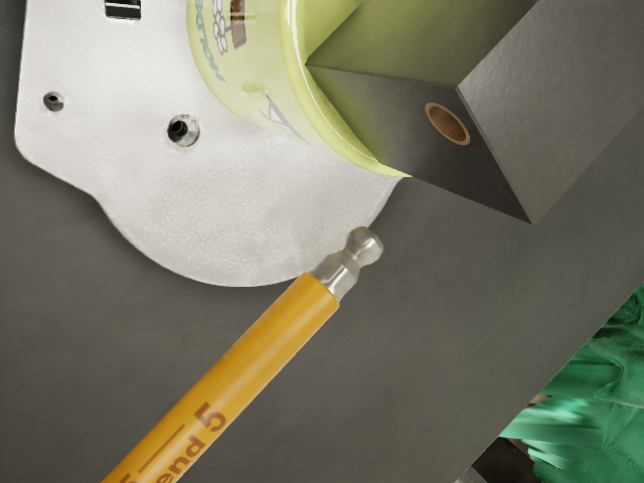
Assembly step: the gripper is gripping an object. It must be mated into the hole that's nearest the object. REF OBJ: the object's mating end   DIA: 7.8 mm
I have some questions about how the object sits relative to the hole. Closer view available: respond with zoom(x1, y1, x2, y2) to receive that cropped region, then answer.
zoom(210, 20, 560, 370)
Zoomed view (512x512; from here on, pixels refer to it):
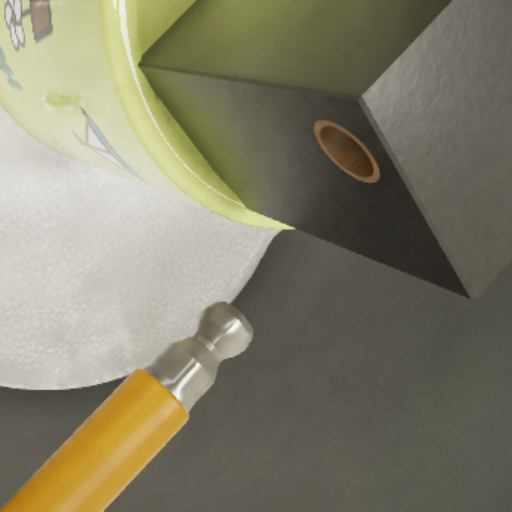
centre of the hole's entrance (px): x=346, y=152
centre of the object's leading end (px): x=236, y=315
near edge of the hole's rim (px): x=355, y=141
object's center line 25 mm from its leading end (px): x=74, y=487
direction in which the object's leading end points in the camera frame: [0.68, -0.71, 0.17]
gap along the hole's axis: 25.5 mm
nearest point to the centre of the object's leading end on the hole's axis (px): x=205, y=301
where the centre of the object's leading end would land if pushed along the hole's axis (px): x=392, y=149

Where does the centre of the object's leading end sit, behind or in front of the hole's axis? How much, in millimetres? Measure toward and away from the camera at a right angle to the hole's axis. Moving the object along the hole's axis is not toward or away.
in front, 9.3 mm

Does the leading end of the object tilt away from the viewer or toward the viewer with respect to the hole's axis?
away

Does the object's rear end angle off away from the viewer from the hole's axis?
no

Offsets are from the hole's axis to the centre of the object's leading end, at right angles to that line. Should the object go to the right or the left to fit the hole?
It should go to the left.

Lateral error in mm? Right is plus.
3.7 mm
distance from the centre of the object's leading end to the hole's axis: 10.0 mm
